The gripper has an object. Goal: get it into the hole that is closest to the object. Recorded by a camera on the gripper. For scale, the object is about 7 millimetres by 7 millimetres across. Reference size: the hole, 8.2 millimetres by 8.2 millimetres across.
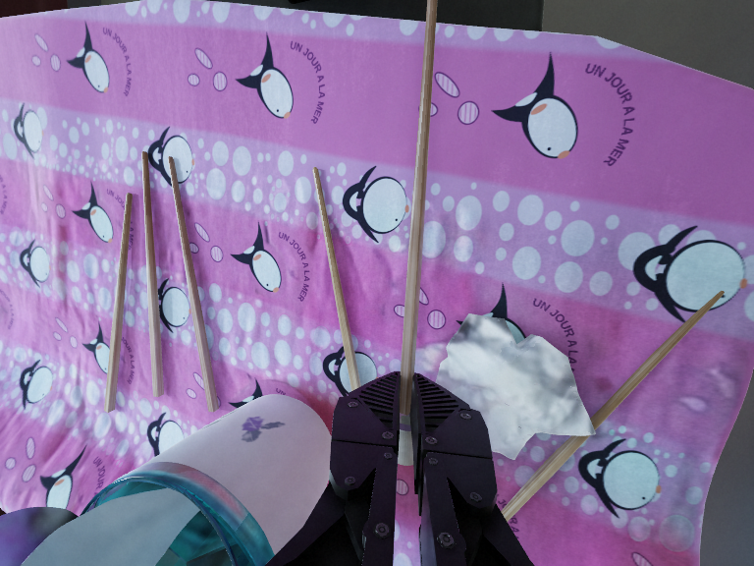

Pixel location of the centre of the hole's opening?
[406, 420]
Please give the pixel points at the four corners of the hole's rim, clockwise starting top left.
[401, 415], [414, 417], [412, 425], [399, 423]
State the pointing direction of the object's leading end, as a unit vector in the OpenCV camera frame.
[-0.05, 0.99, 0.15]
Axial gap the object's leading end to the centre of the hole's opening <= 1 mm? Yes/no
no
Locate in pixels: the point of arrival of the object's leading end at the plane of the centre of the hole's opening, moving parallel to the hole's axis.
[404, 418]
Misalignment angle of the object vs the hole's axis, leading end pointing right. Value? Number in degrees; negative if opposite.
-1
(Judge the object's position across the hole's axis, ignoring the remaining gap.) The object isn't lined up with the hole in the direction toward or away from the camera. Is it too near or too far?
Too far
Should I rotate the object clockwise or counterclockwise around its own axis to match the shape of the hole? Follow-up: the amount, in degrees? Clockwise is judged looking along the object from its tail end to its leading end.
Unclear from this view: probably between 0° and 33° counterclockwise. A closer look or another angle would help.
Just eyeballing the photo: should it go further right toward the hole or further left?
It should go further right.
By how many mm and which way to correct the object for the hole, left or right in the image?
1.5 mm right
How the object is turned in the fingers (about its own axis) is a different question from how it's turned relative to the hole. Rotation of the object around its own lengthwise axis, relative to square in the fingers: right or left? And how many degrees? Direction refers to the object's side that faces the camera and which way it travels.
Hard to tell from this view: somewhere between 48° left and 15° left. I'd look again from closer, or from another side.
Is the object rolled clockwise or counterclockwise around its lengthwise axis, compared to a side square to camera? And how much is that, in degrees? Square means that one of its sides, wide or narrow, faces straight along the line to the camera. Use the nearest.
Can't tell exactly from this view: somewhere between 38° clockwise and 4° clockwise. A closer look or another angle would help.
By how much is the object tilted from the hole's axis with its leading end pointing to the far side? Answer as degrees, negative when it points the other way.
1
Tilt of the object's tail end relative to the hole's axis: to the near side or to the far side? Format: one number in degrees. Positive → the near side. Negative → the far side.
1
